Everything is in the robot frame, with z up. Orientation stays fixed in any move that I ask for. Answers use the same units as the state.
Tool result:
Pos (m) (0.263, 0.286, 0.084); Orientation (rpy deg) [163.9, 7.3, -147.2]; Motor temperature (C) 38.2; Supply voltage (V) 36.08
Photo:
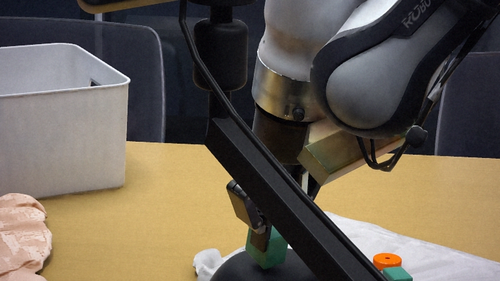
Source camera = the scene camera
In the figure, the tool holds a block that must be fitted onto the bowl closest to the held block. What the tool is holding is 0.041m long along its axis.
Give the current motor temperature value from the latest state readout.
38.2 C
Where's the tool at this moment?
(0.263, 0.286, 0.084)
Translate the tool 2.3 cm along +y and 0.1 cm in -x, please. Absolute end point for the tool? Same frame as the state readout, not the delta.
(0.262, 0.309, 0.084)
